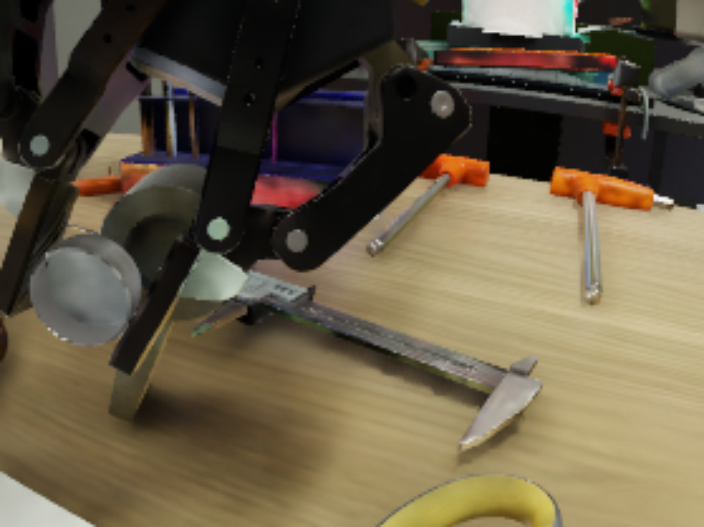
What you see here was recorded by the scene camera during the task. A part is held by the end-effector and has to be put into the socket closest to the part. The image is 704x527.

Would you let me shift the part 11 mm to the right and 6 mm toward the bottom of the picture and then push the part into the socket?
Yes. It's already straight, so go ahead.
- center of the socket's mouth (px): (167, 256)
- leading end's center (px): (94, 280)
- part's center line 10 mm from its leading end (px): (80, 296)
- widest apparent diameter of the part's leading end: 102 px
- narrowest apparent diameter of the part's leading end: 86 px
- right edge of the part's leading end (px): (143, 284)
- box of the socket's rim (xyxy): [123, 213, 211, 297]
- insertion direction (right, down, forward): [0.17, -0.39, 0.91]
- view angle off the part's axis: 32 degrees
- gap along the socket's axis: 34 mm
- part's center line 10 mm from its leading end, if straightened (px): (80, 296)
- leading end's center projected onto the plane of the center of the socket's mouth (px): (131, 236)
